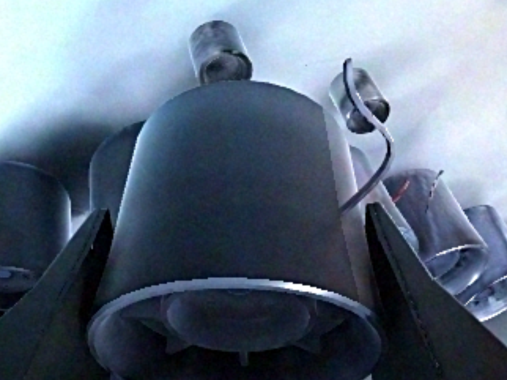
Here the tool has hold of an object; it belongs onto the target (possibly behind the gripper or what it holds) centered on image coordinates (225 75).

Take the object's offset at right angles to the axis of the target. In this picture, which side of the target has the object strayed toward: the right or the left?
It has strayed toward the left.

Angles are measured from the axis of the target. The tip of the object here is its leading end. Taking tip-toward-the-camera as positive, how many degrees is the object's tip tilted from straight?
-3 degrees

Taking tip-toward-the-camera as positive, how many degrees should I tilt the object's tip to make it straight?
3 degrees

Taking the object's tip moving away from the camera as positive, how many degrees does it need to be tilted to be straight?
-3°

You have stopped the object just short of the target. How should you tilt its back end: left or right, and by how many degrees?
Right, 13°

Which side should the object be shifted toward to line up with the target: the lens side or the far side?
the far side
